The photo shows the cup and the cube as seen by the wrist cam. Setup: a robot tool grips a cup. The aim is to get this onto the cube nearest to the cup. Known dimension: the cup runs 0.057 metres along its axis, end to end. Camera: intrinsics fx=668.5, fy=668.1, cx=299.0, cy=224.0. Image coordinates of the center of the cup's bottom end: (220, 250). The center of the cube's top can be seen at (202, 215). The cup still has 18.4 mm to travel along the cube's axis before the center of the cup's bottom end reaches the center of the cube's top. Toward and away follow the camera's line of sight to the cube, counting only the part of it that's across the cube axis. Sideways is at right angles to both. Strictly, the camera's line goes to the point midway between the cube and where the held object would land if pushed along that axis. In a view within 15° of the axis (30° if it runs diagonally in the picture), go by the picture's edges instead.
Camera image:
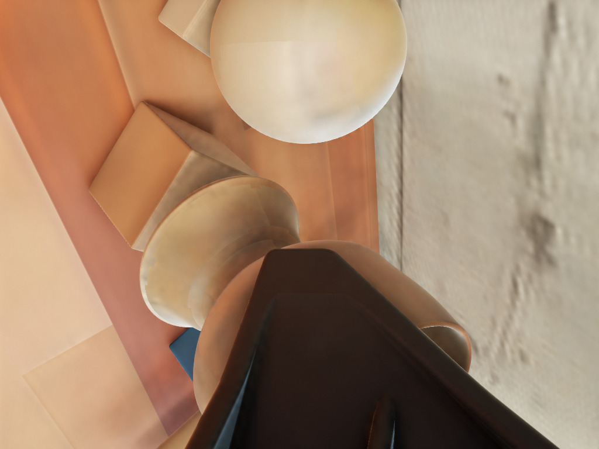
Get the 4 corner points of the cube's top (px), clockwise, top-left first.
(193, 149), (269, 185), (210, 272), (129, 248)
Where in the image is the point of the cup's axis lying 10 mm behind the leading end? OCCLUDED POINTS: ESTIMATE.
(241, 275)
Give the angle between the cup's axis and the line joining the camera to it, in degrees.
47 degrees
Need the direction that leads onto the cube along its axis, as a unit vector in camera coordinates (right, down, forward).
[-0.57, -0.52, 0.64]
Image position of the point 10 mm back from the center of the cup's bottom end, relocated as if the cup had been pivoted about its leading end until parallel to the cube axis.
(242, 274)
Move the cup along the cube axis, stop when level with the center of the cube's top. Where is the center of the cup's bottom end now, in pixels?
(183, 210)
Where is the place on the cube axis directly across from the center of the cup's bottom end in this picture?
(239, 255)
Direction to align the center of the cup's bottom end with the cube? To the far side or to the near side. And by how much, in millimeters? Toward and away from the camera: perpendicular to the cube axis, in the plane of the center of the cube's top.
Far side, 5.8 mm
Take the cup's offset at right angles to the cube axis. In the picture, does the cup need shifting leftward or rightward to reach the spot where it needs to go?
It needs shifting rightward.
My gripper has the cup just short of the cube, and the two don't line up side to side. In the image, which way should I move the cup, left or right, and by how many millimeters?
Right, 2.6 mm
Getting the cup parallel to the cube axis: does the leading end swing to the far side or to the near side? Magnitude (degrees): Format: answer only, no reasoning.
0 degrees
